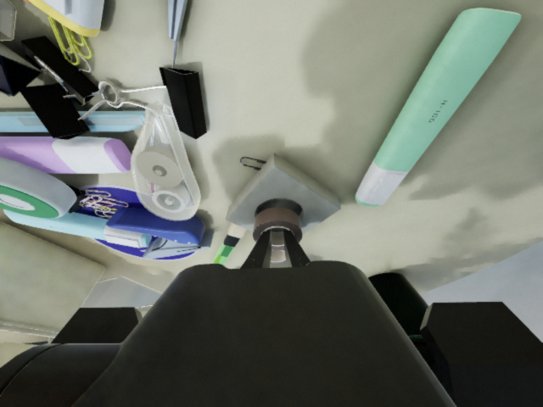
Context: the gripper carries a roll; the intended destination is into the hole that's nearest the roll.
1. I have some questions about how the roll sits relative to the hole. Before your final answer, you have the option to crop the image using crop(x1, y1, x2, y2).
crop(230, 170, 340, 280)
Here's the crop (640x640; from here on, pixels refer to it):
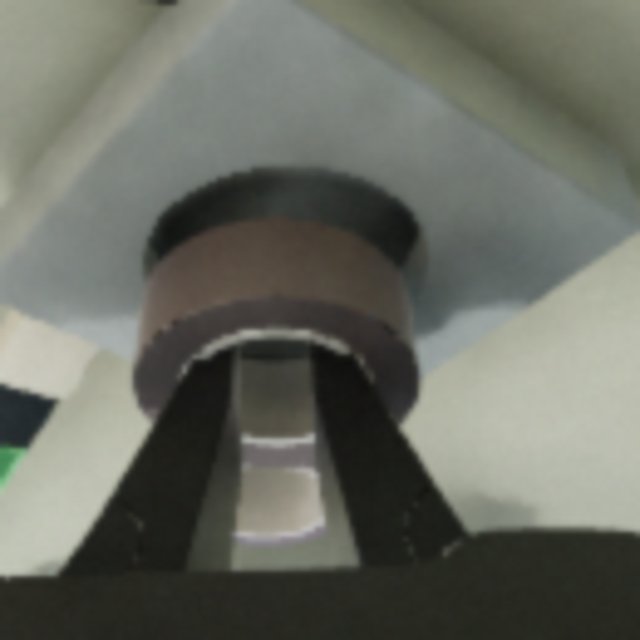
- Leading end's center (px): [275, 312]
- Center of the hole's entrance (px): [285, 270]
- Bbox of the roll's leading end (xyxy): [141, 216, 410, 392]
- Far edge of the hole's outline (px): [287, 357]
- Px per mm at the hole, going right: 6.7
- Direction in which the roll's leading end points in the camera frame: [0.02, -0.69, 0.73]
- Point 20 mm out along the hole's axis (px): [289, 382]
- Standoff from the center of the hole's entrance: 1.3 mm

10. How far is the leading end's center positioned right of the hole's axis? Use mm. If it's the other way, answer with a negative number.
-1.8

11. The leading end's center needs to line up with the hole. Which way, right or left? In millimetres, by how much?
1.8 mm right

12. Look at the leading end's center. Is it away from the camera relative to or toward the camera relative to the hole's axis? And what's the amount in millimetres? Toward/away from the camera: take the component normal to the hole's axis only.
7.9 mm away

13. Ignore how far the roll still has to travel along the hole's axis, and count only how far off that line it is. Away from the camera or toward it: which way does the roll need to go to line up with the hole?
toward
